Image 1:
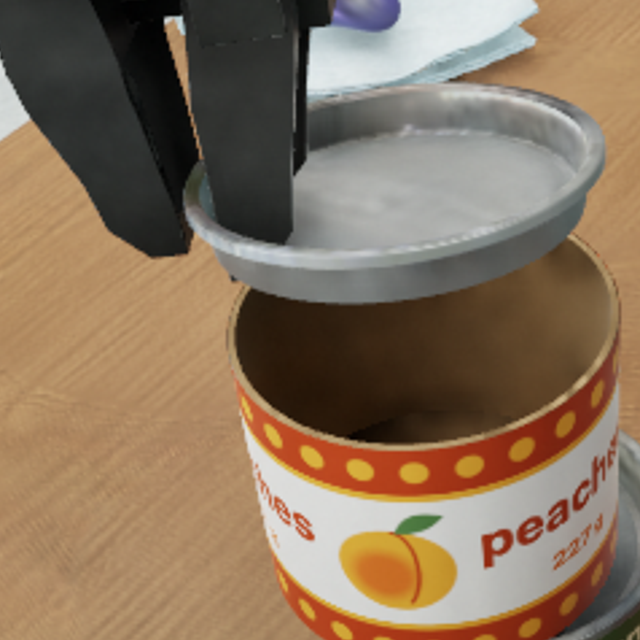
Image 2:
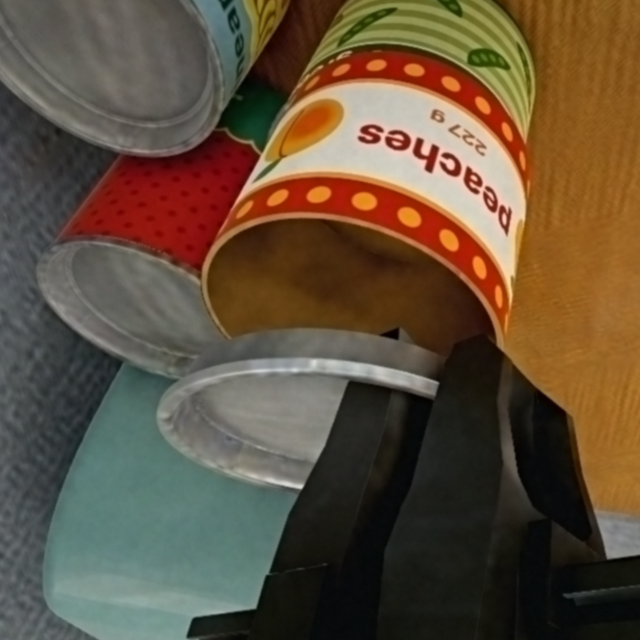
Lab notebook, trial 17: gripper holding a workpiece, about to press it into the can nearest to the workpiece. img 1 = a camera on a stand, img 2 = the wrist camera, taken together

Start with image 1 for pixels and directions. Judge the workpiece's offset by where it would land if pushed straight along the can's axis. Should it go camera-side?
Yes.

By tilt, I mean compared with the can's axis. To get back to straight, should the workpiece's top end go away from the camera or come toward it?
Toward

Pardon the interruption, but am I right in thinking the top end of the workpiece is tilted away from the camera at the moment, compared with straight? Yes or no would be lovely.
Yes

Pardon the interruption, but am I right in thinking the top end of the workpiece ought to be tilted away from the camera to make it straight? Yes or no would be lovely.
No

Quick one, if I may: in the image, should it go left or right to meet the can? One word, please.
right
